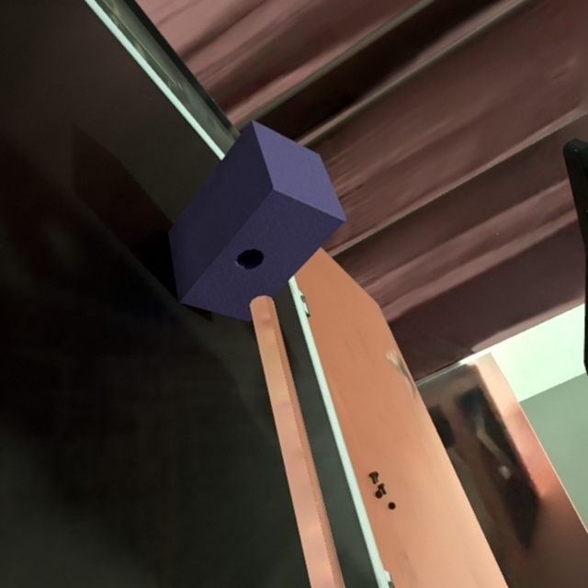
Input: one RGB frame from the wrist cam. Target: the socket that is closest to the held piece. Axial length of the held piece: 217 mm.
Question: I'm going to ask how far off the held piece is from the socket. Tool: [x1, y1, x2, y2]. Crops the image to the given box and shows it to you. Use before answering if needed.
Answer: [140, 210, 350, 420]
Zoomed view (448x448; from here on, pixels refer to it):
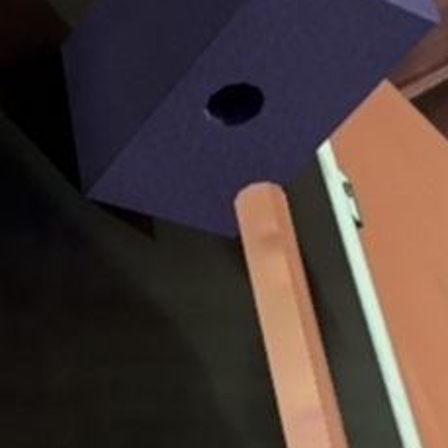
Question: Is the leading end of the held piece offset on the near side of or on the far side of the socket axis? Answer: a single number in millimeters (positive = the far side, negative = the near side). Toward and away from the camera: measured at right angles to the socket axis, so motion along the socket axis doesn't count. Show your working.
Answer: Leading end at [259, 198], socket at [235, 105]
Gap along the axis ≈ 19.3 mm
Pushed straight in, it lands at [229, 83]
Its miss has a component of 21.7 px to the near side
Scale that way ≈ 5.32 px/mm
Offset = 21.7 / 5.32 = 4.1 mm
Answer: -4.1
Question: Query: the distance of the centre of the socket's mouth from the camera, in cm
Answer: 17.0 cm
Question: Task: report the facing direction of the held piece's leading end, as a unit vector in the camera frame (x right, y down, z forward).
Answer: [-0.23, -0.73, 0.64]
